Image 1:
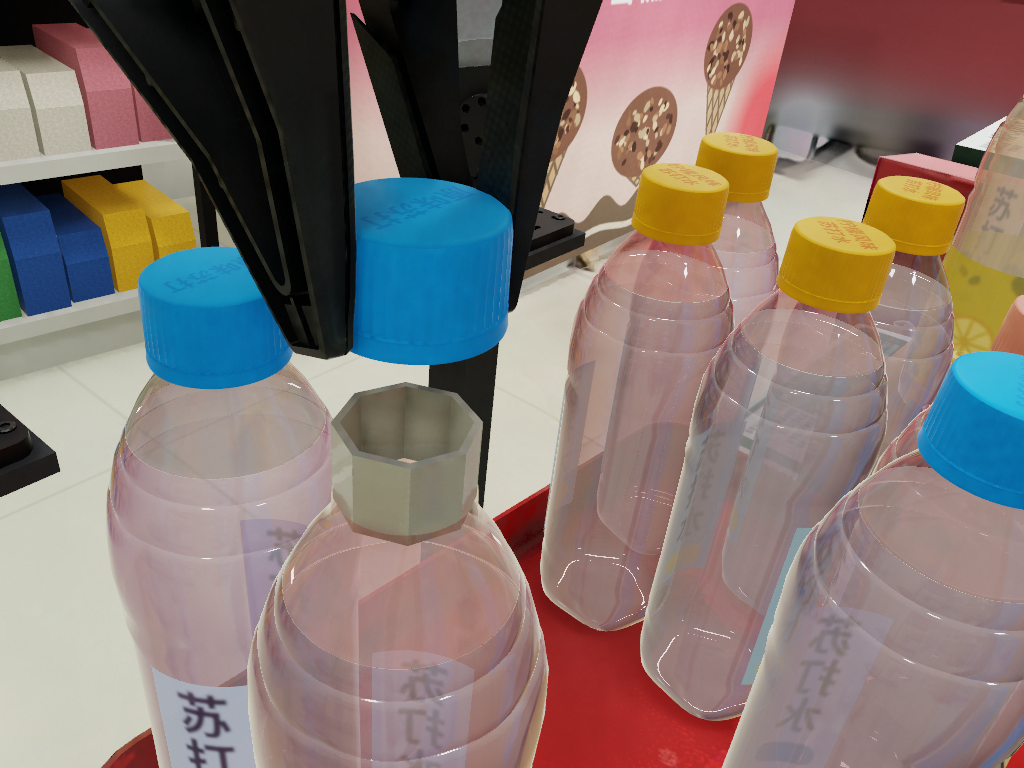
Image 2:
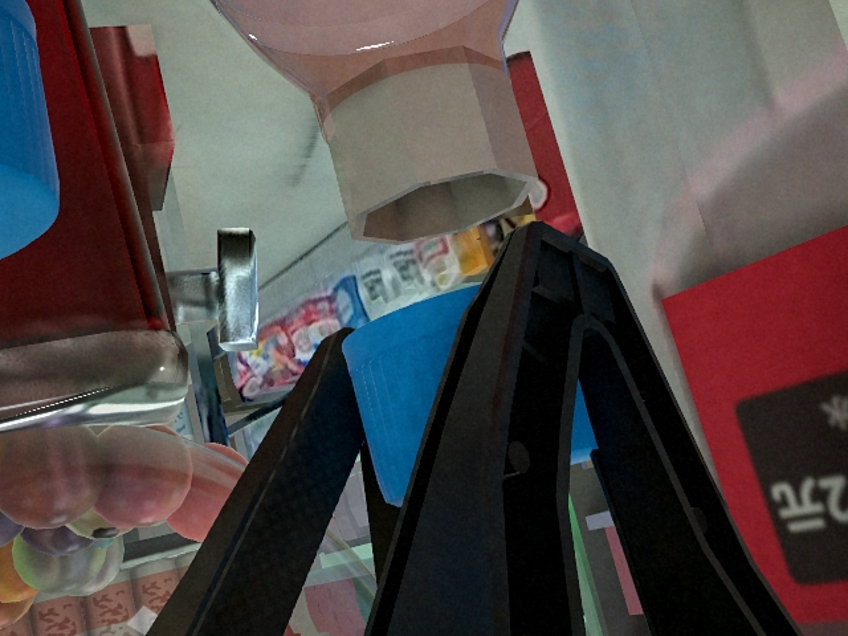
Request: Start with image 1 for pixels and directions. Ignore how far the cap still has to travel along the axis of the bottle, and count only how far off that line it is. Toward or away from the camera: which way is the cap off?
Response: Away from the camera
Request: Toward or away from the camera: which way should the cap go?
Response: Toward the camera
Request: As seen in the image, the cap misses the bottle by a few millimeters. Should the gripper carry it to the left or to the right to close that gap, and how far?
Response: To the left, 0.6 mm
